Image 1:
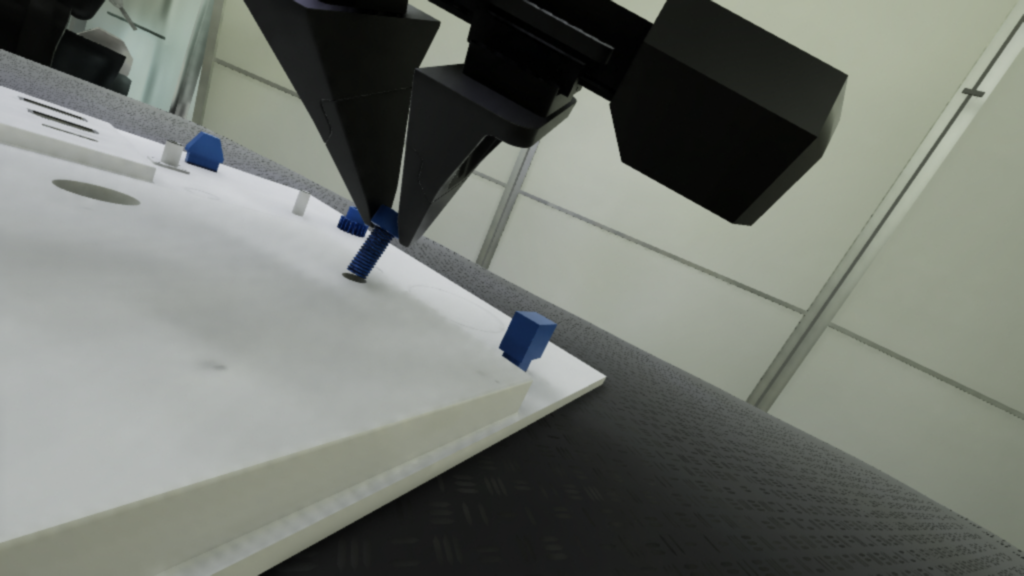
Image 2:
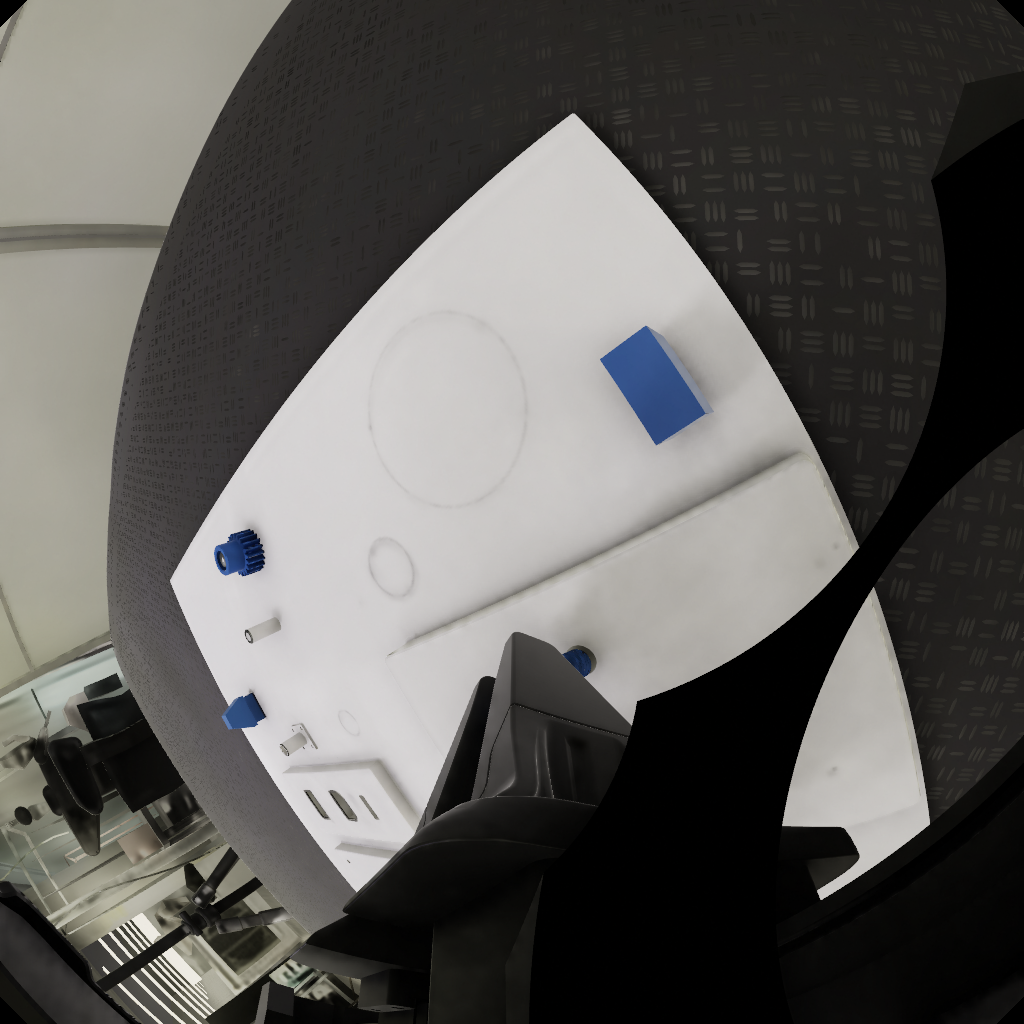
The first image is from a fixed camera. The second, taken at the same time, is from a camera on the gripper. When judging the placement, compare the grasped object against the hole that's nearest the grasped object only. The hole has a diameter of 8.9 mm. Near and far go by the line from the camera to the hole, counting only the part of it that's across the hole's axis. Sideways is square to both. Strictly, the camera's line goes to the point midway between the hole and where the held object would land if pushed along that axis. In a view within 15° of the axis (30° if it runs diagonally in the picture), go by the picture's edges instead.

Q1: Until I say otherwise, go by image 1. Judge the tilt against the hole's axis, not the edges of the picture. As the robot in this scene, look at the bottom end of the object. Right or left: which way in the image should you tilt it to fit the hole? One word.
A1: right
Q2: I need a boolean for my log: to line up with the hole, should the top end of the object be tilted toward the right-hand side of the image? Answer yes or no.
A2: no
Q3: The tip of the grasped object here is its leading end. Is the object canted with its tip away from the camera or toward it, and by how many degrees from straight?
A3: Tip toward the camera, 10°
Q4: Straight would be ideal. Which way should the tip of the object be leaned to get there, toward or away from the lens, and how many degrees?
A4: Away from the lens, 10°
